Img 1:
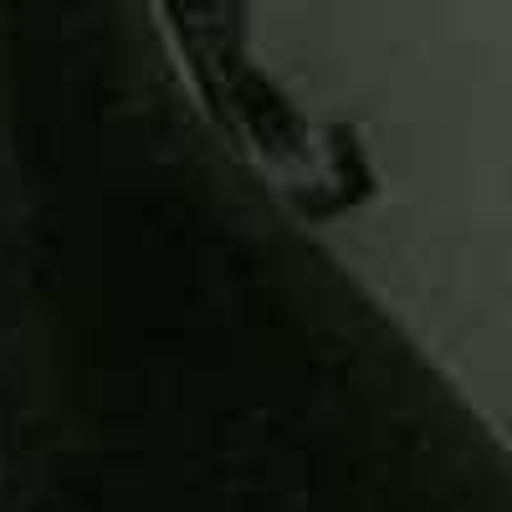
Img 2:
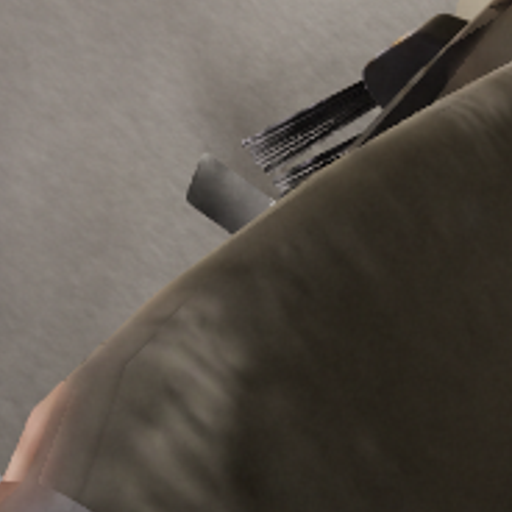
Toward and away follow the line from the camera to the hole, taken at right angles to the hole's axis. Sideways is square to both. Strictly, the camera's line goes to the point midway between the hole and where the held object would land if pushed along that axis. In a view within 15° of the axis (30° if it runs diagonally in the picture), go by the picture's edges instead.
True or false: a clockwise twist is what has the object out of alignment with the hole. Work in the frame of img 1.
True
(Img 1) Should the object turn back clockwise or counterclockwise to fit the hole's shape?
counterclockwise
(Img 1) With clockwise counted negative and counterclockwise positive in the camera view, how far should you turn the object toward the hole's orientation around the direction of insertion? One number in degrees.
+24°
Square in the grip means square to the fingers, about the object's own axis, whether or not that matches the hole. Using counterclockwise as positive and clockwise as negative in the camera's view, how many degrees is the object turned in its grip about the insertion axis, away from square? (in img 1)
-17°
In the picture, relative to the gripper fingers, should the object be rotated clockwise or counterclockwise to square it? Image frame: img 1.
It should be rotated counterclockwise.
